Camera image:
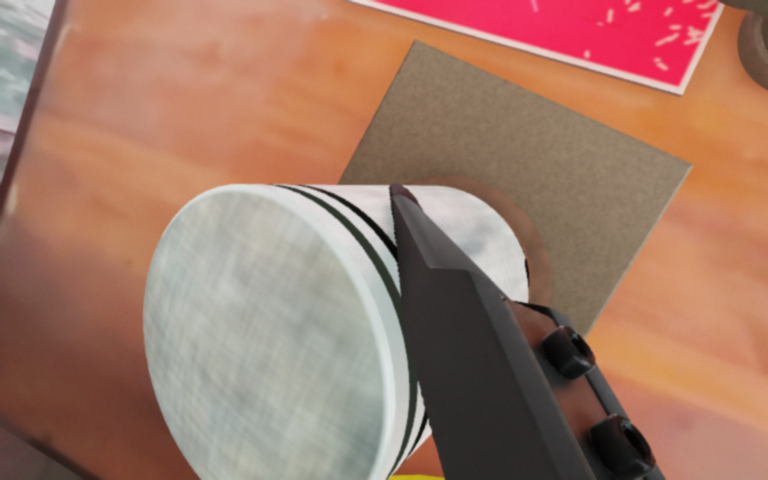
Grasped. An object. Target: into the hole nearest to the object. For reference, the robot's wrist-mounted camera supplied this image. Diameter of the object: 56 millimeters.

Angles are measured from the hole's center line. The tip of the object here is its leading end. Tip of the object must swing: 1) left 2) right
1

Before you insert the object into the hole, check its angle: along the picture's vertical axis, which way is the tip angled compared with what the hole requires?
Up

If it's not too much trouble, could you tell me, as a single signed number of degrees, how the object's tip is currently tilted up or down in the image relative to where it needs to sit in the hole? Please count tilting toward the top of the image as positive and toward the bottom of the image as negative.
+7°

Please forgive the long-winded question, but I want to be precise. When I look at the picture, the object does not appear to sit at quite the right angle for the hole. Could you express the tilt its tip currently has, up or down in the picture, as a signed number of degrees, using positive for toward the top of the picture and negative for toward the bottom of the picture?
+7°
